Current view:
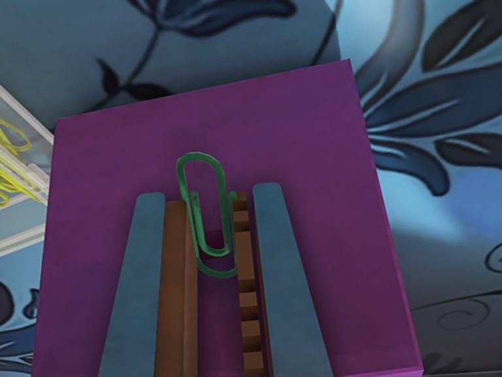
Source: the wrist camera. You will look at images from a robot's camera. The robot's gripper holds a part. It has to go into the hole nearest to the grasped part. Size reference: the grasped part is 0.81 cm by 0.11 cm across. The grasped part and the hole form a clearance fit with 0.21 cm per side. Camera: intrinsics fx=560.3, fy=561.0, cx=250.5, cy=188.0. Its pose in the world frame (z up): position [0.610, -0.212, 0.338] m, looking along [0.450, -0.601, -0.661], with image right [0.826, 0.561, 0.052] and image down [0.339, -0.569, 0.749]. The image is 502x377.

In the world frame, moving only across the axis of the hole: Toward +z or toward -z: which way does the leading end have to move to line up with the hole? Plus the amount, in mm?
-z, 6.4 mm
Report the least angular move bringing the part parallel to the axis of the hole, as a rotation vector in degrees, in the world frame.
[10, 7, 10]
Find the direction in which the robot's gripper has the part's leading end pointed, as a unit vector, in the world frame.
[0.59, -0.81, 0.00]
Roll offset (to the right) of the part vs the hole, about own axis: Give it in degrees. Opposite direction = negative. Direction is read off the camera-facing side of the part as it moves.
-14.3
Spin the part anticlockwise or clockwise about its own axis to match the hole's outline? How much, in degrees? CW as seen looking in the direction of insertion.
anticlockwise, 14.3°
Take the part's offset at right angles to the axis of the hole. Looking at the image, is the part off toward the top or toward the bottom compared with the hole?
It's off toward the bottom of the image.
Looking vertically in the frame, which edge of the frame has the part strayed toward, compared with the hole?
The bottom edge
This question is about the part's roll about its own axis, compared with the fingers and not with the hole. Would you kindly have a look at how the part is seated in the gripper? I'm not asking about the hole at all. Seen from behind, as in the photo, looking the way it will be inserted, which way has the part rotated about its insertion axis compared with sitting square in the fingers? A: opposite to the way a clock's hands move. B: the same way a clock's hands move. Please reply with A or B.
B
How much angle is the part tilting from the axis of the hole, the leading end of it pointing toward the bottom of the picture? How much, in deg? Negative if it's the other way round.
12.9
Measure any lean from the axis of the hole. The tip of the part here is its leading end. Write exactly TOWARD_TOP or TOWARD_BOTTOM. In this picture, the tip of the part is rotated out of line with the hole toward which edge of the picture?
TOWARD_BOTTOM
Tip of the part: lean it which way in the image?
Right
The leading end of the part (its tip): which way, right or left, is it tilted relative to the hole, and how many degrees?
Left, 9.4°
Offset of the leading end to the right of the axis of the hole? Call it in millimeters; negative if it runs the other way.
4.8
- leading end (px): [219, 276]
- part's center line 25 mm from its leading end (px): [205, 176]
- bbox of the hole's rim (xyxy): [161, 227, 230, 267]
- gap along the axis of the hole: 1.1 mm
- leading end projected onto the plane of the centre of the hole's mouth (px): [220, 278]
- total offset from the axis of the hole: 7.8 mm
